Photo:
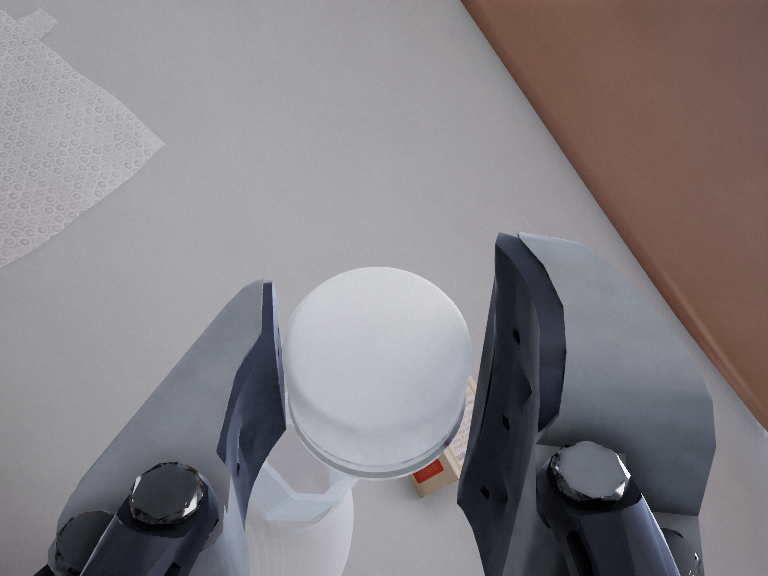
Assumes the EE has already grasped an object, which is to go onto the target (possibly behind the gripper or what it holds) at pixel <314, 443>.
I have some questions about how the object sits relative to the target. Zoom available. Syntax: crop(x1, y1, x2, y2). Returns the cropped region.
crop(190, 190, 550, 550)
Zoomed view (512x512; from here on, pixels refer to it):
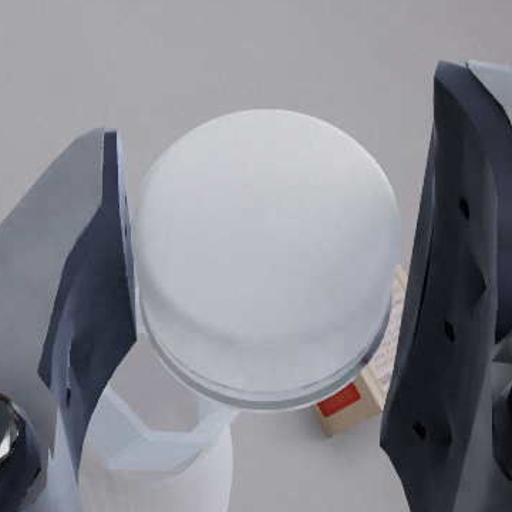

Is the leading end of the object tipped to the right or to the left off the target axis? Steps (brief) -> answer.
Leading end at [266, 289]
20 mm back along its center line: [264, 219]
If it were straight, that would be at [341, 227]
The difference has a component of 70.6 px to the left
At about 8.02 px/mm, that's 70.6 / 8.02 = 8.8 mm
Its rear end leans asin(8.8 / 20) = 26° that way, so its leading end points to the right
So: right

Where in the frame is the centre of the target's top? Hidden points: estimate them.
[177, 359]

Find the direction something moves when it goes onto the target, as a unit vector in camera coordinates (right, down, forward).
[-0.44, 0.46, 0.77]

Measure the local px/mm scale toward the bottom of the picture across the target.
6.4

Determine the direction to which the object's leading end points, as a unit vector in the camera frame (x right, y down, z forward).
[0.00, 0.51, 0.86]

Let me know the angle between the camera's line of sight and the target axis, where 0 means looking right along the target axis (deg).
28

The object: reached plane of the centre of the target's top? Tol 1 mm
no

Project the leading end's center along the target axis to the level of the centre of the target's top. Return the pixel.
[179, 360]

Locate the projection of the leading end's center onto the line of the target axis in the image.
[264, 288]

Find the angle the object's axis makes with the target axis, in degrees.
26
